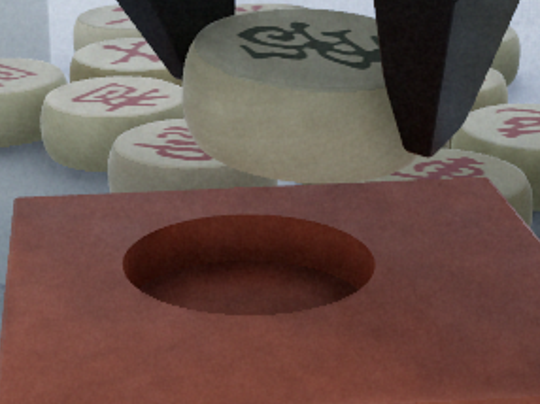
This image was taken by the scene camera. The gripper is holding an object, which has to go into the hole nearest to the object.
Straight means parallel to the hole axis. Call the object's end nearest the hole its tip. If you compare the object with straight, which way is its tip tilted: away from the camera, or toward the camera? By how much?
Away from the camera, 5 degrees
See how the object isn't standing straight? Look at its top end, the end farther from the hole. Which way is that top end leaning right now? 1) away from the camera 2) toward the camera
2
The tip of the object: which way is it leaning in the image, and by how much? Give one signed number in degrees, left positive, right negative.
3°
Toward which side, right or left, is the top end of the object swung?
right
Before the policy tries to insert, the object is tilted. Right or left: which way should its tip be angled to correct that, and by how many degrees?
Right, 3 degrees
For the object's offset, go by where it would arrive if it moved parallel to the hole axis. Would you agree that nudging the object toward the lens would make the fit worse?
No
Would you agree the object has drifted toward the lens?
No
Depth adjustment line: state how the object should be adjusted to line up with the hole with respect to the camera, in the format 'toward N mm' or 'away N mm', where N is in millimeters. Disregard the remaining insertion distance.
toward 4.6 mm
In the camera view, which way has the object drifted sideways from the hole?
To the right
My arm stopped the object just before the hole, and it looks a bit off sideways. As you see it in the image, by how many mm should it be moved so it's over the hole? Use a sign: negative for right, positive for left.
+8.3 mm
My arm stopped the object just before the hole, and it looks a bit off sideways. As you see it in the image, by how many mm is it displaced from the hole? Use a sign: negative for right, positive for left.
-8.3 mm
